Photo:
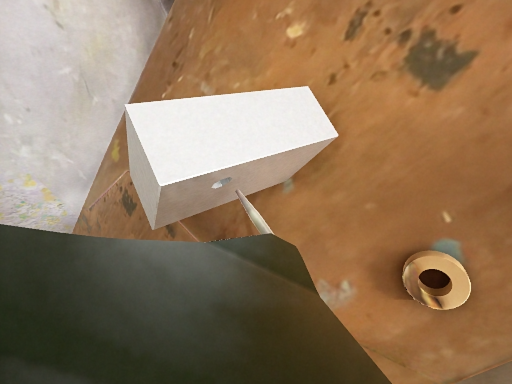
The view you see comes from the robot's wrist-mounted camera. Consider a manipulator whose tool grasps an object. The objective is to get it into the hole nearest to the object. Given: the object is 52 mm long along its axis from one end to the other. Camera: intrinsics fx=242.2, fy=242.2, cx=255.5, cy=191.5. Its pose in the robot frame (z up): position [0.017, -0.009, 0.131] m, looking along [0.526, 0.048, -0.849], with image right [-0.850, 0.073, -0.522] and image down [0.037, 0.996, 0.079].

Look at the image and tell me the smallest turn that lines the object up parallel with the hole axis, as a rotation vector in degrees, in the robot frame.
[-2, -1, -11]
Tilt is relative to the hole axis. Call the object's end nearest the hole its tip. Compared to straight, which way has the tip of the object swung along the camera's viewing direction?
Away from the camera
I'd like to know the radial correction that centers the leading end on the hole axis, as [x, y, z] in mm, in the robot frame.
[0.8, 0.4, 6.1]
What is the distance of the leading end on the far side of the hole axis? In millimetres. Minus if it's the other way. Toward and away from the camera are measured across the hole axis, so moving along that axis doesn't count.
4.4
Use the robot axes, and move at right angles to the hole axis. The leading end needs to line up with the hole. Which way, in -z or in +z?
+z
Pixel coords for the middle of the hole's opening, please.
(222, 182)
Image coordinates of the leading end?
(236, 189)
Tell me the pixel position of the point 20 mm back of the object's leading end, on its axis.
(261, 225)
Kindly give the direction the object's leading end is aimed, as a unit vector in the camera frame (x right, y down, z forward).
[-0.56, -0.77, 0.31]
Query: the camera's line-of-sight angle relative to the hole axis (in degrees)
73.2 degrees
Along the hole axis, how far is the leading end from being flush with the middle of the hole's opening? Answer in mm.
4.3 mm
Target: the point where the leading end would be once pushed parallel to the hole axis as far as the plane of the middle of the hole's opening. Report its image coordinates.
(232, 181)
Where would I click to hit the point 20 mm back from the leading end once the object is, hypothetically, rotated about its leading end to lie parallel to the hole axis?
(256, 229)
